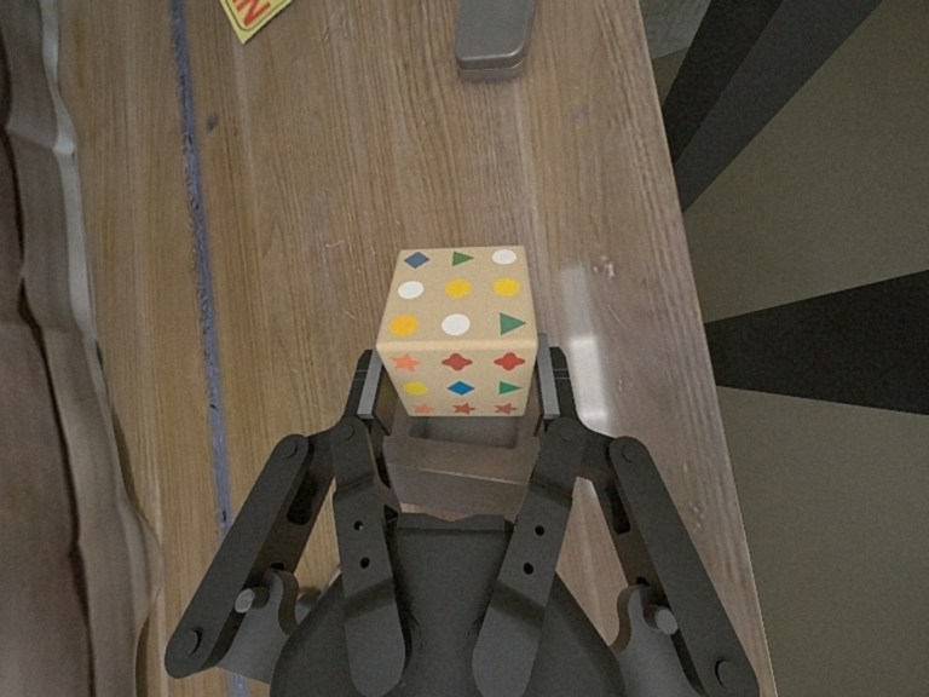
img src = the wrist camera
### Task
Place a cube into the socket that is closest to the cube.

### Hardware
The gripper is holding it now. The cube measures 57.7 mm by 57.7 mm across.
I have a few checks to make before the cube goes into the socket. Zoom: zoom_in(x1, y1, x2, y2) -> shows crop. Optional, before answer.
zoom_in(280, 190, 600, 510)
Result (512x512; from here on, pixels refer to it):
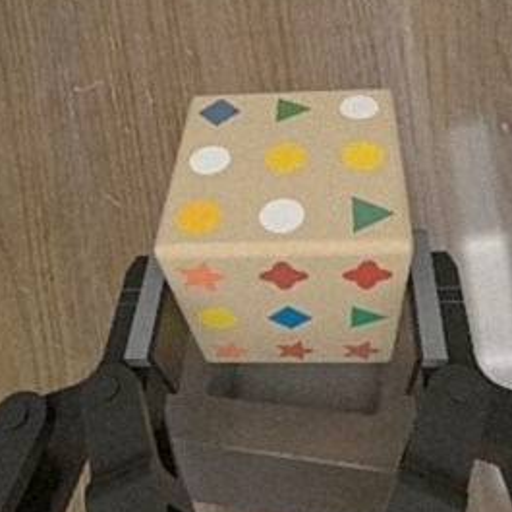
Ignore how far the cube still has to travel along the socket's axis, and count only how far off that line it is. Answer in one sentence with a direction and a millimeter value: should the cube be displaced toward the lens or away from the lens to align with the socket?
It should be displaced 3 mm away from the lens.
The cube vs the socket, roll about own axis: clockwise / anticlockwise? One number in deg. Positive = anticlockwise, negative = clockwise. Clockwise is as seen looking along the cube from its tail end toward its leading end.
10
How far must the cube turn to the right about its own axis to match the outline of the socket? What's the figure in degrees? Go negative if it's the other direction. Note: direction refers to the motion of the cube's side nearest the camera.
-10
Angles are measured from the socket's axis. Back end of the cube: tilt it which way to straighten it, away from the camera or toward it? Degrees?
Away from the camera, 21°
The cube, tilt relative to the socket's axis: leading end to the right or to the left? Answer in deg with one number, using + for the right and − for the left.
0
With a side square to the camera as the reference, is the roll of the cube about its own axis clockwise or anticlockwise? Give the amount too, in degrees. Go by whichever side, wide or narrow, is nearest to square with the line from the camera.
7 degrees clockwise
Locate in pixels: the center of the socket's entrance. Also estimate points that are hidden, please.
(305, 343)
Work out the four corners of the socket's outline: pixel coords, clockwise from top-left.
(254, 291), (391, 300), (378, 416), (203, 395)
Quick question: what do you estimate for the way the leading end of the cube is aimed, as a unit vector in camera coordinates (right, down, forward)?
[0.07, 0.60, 0.80]
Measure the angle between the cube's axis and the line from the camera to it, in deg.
34
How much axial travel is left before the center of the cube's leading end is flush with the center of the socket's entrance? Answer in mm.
29 mm
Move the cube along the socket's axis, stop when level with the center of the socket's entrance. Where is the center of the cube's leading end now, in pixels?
(306, 349)
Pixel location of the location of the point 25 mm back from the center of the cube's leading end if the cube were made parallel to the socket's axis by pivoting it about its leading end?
(292, 221)
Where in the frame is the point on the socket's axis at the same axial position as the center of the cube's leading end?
(299, 281)
